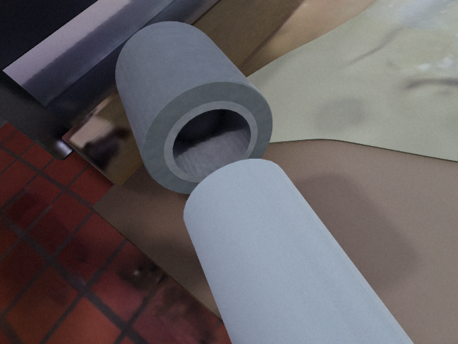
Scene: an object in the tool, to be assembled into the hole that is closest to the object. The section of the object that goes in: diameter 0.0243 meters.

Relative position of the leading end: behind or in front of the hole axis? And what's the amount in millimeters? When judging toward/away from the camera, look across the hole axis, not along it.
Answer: 15.1 mm in front

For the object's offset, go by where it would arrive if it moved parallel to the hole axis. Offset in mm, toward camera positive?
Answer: 15.1 mm

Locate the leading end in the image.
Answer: (236, 200)

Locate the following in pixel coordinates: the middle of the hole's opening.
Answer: (213, 146)

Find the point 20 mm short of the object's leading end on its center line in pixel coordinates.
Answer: (280, 278)

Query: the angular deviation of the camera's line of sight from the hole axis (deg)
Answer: 43

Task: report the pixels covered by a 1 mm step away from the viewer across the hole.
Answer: 2.2

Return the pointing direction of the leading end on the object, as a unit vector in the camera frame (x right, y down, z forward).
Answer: [-0.44, -0.69, 0.57]

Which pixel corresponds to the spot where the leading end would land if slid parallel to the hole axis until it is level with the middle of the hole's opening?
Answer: (187, 116)

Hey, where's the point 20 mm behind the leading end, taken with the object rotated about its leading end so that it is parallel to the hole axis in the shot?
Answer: (281, 278)

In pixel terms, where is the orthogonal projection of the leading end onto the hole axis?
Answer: (261, 224)

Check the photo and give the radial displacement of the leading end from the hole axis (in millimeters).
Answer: 15.3
